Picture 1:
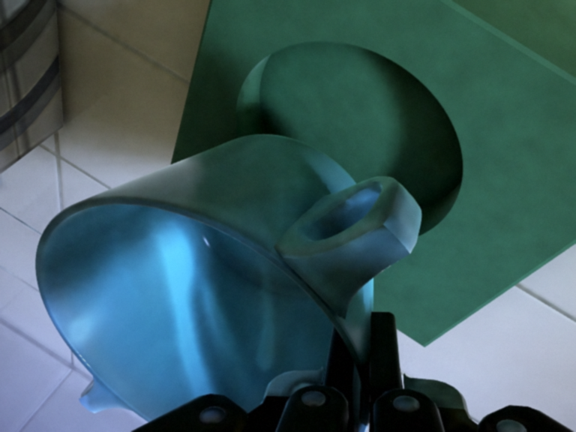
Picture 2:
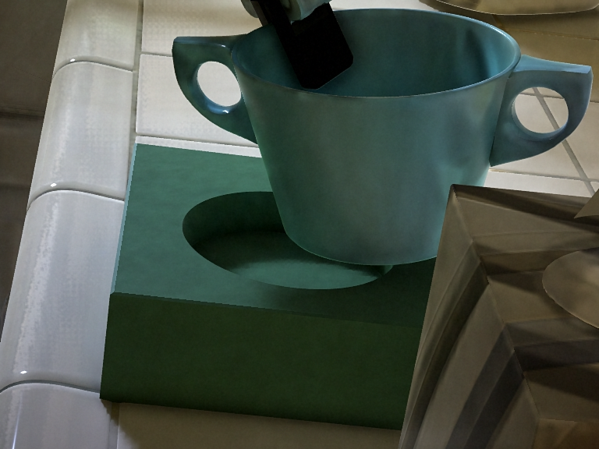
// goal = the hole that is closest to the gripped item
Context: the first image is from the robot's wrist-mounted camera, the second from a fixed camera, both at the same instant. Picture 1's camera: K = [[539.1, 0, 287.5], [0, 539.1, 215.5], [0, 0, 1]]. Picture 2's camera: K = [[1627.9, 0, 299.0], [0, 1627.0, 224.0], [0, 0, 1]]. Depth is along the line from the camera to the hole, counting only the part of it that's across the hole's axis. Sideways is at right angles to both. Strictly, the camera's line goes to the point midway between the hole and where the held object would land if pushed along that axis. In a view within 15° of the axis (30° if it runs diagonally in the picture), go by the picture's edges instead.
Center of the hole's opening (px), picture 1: (339, 154)
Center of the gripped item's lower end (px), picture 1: (283, 216)
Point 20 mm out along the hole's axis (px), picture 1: (314, 192)
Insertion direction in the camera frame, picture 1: [0.45, -0.64, 0.63]
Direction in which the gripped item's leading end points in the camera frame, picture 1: [0.37, -0.56, 0.74]
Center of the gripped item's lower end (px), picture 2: (377, 226)
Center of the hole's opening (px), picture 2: (290, 237)
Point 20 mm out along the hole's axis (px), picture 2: (297, 186)
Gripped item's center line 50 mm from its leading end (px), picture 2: (377, 93)
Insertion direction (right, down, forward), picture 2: [-0.14, 0.90, 0.42]
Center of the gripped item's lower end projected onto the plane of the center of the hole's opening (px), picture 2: (372, 253)
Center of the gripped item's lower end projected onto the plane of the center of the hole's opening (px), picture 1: (295, 197)

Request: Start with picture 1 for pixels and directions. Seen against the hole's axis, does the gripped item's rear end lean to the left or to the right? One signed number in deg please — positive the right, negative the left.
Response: 1

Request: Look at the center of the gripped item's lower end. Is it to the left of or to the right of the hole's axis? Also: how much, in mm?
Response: Left, 4.0 mm

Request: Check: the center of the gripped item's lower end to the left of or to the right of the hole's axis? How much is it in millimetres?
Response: Left, 4.0 mm

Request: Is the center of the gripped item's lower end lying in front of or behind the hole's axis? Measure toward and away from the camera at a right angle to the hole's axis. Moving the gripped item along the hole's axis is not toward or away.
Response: Behind

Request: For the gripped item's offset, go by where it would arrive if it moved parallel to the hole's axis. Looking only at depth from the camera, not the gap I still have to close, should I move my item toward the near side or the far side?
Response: Toward the near side.

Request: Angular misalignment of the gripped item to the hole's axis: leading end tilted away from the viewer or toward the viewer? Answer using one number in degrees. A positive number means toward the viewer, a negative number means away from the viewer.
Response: -9

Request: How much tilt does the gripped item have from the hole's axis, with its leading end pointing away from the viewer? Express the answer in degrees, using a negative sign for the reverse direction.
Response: 9

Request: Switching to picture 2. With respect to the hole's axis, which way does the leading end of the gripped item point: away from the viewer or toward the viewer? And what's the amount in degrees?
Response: 0°
